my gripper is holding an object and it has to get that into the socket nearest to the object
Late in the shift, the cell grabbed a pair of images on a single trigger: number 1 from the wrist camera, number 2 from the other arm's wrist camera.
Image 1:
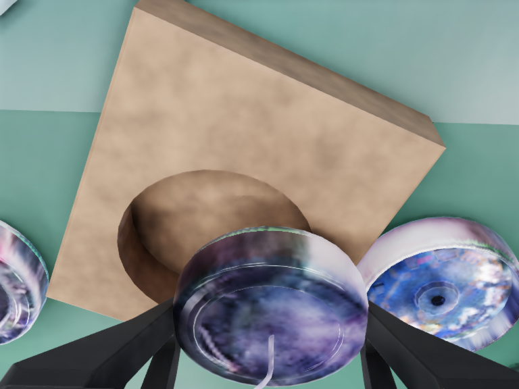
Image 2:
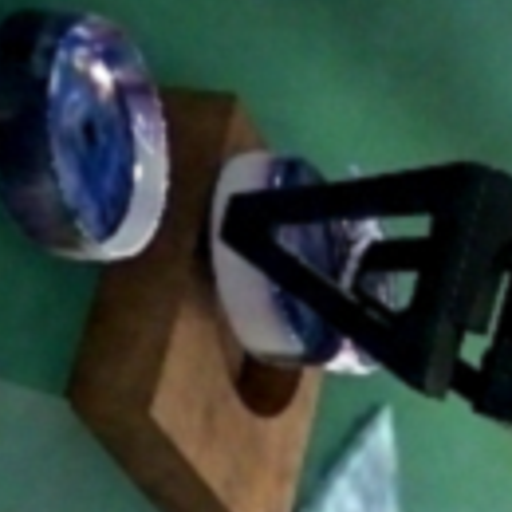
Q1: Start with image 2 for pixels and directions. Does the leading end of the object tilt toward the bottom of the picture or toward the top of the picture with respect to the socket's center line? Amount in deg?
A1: 3° down
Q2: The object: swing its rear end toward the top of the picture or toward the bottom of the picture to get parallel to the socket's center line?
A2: Down
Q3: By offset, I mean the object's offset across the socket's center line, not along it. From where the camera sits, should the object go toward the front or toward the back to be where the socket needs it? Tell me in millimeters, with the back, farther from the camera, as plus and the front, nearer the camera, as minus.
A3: +16 mm
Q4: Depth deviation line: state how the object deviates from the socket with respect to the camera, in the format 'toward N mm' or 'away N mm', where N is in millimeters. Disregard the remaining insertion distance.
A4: toward 16 mm
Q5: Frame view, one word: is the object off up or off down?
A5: up
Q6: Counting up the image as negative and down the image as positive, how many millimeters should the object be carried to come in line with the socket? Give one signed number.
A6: +16 mm
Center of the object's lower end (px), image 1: (270, 292)
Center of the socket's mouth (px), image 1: (216, 253)
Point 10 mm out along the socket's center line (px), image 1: (213, 274)
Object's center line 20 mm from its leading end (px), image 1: (269, 341)
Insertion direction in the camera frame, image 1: [0.03, -0.56, 0.83]
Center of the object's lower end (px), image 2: (257, 260)
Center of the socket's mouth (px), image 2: (264, 312)
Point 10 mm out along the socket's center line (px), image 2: (297, 315)
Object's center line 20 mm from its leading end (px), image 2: (325, 262)
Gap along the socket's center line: 5 mm
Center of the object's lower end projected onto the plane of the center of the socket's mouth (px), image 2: (239, 259)
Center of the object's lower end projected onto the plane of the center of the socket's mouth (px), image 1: (270, 282)
